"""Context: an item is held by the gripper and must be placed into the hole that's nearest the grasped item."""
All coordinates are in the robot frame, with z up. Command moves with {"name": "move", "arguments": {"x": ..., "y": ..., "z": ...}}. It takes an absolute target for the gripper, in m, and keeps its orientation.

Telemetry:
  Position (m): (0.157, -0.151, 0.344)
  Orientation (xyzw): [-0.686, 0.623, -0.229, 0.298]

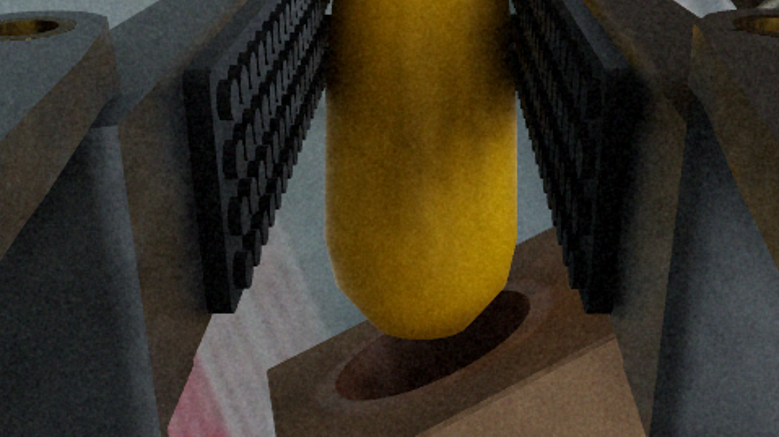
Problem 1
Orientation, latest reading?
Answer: [-0.686, 0.623, -0.229, 0.298]
